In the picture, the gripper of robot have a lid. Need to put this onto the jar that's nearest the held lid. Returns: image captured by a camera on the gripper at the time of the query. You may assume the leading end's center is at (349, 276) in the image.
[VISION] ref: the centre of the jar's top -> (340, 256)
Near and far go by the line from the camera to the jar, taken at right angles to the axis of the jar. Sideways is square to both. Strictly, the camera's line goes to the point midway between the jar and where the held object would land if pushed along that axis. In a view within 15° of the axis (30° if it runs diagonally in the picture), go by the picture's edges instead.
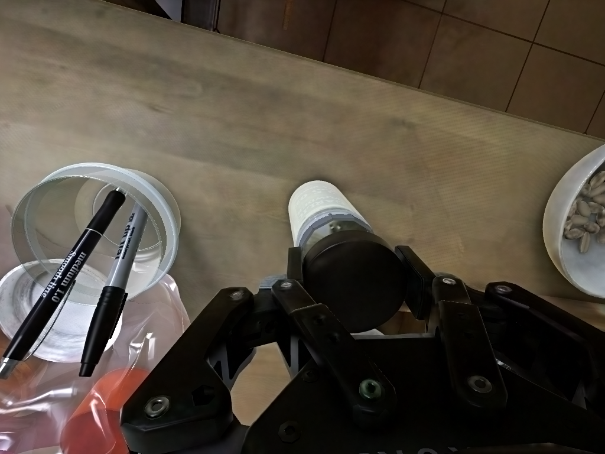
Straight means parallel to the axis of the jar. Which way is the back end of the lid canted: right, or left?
It's canted left.
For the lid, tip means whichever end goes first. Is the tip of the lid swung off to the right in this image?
Yes.
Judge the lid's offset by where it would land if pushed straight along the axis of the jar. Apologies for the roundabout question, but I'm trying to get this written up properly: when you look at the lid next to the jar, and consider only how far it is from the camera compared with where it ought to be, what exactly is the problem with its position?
It's too far from the camera
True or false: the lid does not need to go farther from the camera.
True
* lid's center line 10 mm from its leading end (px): (353, 286)
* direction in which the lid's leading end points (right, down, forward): [-0.04, -0.34, 0.94]
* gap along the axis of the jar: 15.6 mm
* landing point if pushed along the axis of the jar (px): (343, 263)
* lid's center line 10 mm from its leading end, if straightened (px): (354, 285)
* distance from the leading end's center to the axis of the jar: 4.3 mm
